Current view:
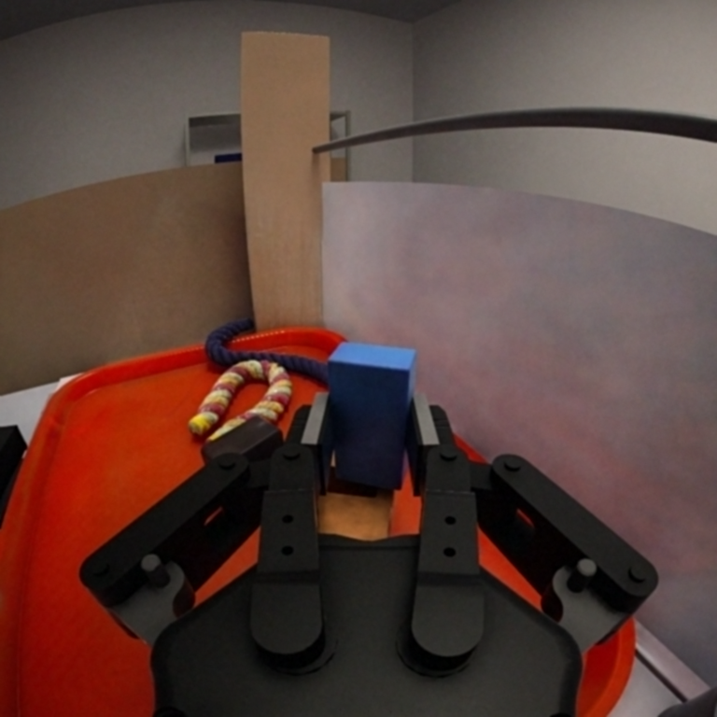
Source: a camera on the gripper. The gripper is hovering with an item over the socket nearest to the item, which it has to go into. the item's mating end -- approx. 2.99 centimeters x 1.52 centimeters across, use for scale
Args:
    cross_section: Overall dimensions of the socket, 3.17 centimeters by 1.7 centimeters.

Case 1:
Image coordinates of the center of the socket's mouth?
(344, 480)
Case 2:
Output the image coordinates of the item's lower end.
(372, 473)
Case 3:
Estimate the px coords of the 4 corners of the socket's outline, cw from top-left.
(315, 464), (381, 471), (376, 498), (306, 489)
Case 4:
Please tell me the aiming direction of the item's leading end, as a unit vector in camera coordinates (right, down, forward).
[0.03, 0.88, 0.47]
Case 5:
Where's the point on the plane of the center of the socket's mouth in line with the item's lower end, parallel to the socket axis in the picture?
(372, 481)
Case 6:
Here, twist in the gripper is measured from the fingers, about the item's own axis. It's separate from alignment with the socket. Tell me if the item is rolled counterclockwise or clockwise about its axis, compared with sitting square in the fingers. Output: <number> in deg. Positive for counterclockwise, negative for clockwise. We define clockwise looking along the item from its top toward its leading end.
-15
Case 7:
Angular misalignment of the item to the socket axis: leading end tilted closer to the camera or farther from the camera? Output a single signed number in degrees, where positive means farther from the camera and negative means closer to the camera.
1
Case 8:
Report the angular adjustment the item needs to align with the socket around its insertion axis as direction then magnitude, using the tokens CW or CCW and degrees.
CCW 8
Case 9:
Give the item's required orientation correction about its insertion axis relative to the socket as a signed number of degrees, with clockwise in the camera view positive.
-8°
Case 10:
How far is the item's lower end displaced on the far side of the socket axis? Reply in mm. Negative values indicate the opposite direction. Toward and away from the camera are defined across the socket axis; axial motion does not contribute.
-0.6
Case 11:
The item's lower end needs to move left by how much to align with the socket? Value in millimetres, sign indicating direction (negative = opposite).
12.6
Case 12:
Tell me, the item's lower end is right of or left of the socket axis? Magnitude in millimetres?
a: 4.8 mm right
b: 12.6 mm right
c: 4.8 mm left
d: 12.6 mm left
b
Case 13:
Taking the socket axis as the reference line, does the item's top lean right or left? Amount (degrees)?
1° left
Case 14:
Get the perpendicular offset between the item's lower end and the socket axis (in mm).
12.6
